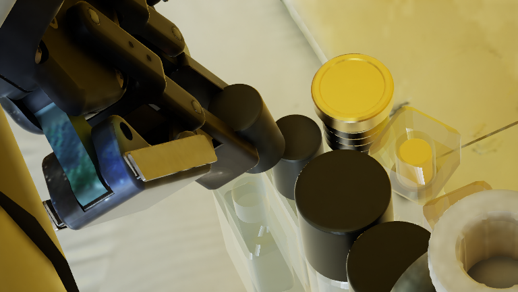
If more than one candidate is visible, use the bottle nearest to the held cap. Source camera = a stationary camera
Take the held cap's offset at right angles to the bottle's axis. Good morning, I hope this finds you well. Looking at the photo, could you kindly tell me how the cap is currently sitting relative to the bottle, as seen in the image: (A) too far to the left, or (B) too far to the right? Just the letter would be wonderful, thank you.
B
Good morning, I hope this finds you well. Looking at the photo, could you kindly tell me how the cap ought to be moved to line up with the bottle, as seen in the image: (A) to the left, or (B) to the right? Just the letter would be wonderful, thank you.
A
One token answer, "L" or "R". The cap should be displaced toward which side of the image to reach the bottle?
L
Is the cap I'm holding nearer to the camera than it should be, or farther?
It's farther than it should be.
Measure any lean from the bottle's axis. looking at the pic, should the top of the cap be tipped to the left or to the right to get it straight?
right
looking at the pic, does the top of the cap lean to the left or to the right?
left
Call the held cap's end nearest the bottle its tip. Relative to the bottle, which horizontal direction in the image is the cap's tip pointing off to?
Right
